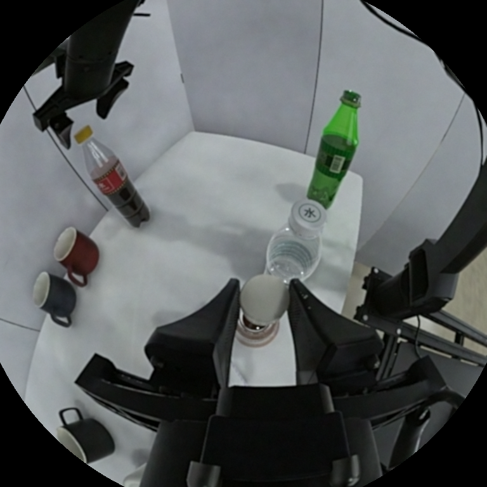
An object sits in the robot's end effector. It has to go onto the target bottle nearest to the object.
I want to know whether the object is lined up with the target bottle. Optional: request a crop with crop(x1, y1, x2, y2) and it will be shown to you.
crop(200, 250, 310, 360)
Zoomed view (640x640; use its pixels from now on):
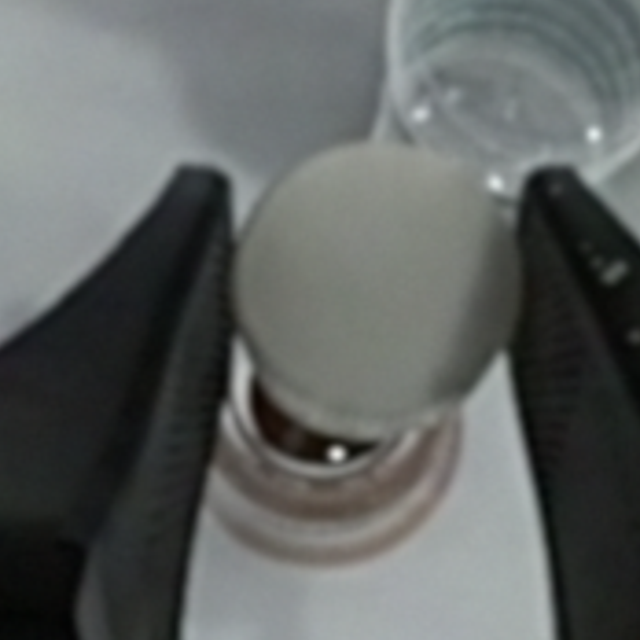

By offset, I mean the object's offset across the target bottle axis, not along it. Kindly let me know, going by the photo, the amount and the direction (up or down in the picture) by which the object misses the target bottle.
Up, 8 mm

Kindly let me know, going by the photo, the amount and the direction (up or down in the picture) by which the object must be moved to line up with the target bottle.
Down, 8 mm

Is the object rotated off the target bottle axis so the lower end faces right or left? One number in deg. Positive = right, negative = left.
1

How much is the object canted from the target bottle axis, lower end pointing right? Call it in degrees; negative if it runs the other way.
1

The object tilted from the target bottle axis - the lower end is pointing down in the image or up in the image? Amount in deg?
4° down

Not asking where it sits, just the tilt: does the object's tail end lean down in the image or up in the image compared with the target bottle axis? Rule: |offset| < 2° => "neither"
Up
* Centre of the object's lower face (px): (371,307)
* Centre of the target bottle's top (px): (324,381)
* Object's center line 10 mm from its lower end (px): (375,285)
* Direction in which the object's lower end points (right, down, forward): [0.06, 0.53, 0.84]
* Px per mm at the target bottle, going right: 8.5

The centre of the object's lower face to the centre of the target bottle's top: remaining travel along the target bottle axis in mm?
Hard to tell when looking along the axis: probably 0 to 5 mm. A look from the side would settle it.
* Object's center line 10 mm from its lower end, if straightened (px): (376,291)
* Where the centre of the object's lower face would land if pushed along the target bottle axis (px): (370,311)
